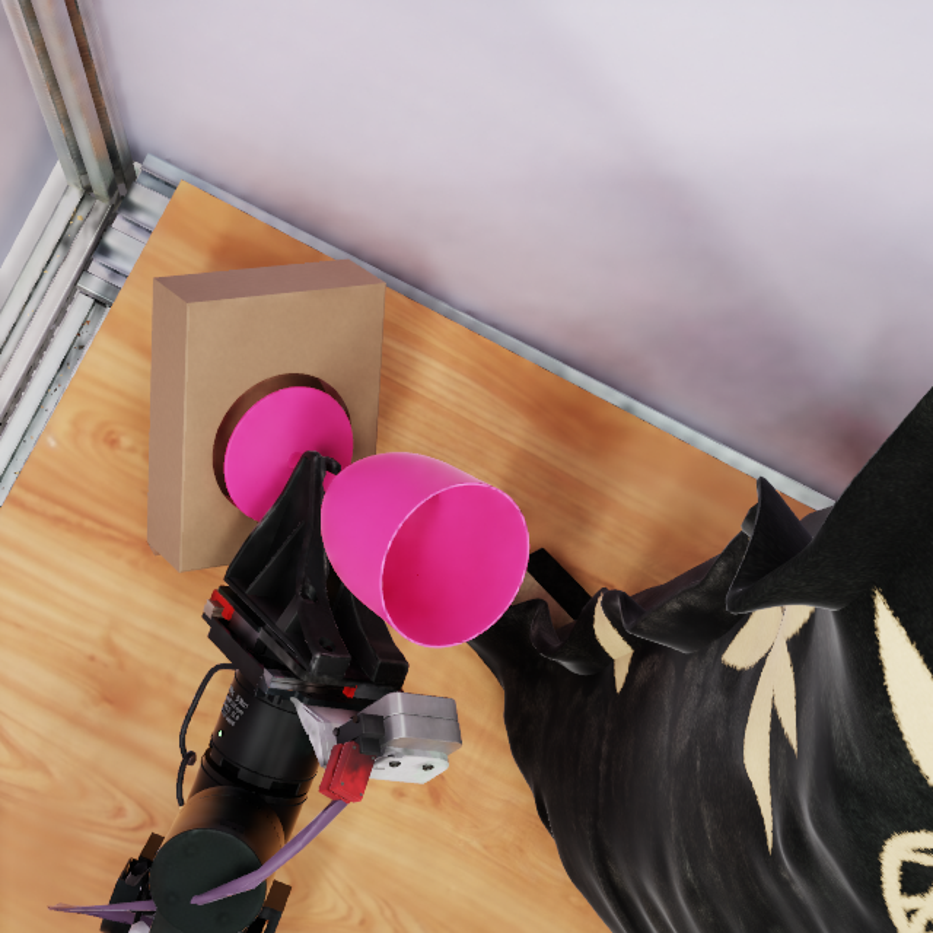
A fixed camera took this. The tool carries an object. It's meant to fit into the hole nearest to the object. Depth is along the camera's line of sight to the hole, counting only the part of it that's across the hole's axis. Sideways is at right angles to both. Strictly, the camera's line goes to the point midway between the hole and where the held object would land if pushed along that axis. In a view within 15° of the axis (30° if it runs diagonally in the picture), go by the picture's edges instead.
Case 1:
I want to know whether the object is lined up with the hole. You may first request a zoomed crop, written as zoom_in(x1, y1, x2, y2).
zoom_in(160, 260, 540, 640)
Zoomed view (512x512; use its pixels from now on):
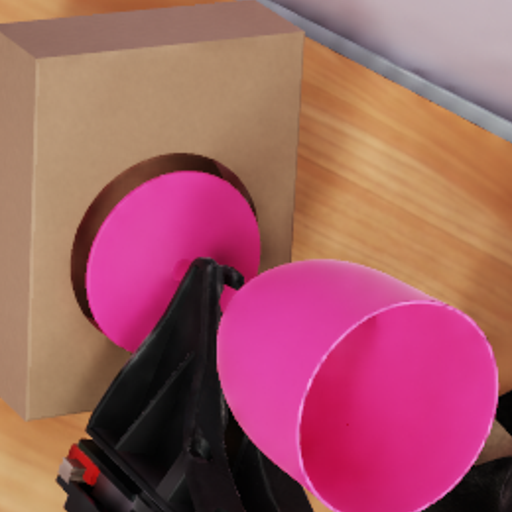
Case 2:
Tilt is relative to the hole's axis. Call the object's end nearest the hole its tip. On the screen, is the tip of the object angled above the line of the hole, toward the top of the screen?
No
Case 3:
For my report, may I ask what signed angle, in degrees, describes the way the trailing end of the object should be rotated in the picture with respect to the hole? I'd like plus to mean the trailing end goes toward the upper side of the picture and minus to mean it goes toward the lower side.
-3°
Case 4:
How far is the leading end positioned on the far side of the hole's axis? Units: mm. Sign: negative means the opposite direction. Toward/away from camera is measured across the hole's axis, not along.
3.3
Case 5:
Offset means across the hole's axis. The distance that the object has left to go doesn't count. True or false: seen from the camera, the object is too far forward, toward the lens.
False
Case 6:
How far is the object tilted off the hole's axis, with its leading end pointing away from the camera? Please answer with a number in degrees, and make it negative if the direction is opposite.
-1
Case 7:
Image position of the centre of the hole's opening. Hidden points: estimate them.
[165, 251]
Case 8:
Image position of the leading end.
[172, 263]
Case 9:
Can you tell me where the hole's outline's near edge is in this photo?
[96, 195]
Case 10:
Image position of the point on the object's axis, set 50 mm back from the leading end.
[236, 305]
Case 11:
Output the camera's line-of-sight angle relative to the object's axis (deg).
35°
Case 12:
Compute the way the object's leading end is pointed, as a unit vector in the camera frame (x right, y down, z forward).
[-0.53, -0.31, 0.79]
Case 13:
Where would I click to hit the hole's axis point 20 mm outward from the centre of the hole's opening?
[188, 269]
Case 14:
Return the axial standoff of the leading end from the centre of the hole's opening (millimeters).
4.5 mm
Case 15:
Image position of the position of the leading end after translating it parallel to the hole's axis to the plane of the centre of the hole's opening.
[167, 259]
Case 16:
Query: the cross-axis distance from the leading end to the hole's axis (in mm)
3.9 mm
